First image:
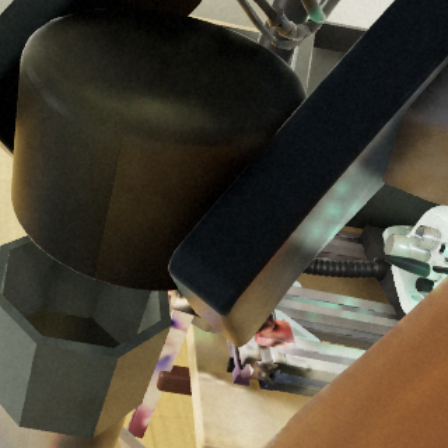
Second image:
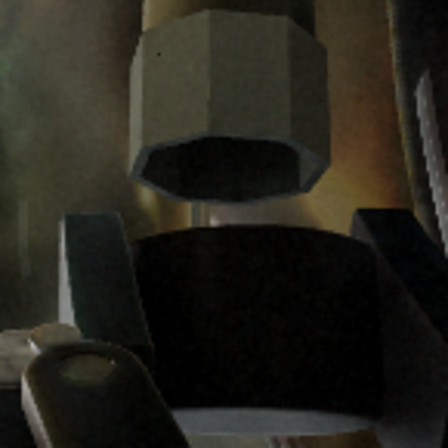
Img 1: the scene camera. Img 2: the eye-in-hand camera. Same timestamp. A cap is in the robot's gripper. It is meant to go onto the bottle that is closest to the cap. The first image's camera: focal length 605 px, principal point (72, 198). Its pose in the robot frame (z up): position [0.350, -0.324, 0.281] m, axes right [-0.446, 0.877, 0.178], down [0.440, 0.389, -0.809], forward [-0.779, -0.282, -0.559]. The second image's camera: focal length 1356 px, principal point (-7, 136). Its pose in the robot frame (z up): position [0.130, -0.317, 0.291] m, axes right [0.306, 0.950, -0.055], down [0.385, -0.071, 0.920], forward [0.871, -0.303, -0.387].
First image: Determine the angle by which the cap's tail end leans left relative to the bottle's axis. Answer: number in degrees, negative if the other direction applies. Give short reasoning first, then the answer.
Leading end at (133, 203)
20 mm back along its center line: (168, 59)
If it were straight, that would be at (176, 54)
The difference has a component of 6.4 px left
At about 9.38 px/mm, that's 6.4 / 9.38 = 0.7 mm
Its tail end leans asin(0.7 / 20) = 2° that way, so its leading end points right
Final answer: 2

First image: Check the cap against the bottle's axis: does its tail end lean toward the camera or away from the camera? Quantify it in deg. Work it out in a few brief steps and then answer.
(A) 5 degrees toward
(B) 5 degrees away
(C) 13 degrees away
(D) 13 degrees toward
If it were straight, the cap would be seen about 57° from end-on
It's seen about 52° from end-on
Its tail end leans 57 - 52 = 5° toward the camera, so its leading end points away from the camera
Final answer: A

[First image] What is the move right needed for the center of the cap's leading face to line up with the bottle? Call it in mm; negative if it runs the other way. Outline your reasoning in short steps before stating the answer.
Leading end at (133, 203), bottle at (81, 282)
Gap along the axis ≈ 12.3 mm
Pushed straight on, it lands at (112, 275)
Its miss has a component of 28.1 px right
Scale that way ≈ 7.36 px/mm
Offset = 28.1 / 7.36 = 3.8 mm
Final answer: -3.8

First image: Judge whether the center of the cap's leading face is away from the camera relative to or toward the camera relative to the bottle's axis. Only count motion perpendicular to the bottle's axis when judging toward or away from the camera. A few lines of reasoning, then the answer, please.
The first image: leading end at (133, 203), bottle at (81, 282)
The second image: leading end at (245, 254), bottle at (226, 172)
Let g be the gap along the axis, d the offset away from the first image's camera, and s the offset to the right in the first image
s ≈ 3.8 mm
In the first image it looks 11.3 mm out along the axis: 0.75 g + 0.66 d - 0.02 s = 11.3
In the second image it looks 9.8 mm out along the axis: 0.93 g - 0.34 d - 0.15 s = 9.8
Solving: g = 12.3 mm, d = 3.2 mm
Final answer: Away
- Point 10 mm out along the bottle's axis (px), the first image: (96, 224)
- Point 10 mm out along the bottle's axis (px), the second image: (227, 247)
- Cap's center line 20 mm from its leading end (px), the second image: (249, 424)
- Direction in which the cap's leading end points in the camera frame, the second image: [0.03, -0.95, 0.30]
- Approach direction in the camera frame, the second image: [0.06, -0.92, 0.39]
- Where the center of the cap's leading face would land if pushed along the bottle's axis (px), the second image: (244, 158)

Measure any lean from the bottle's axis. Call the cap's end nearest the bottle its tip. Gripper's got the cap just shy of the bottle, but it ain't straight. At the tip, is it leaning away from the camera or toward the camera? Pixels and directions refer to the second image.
Toward

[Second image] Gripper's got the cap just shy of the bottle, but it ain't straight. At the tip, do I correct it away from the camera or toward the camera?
Away
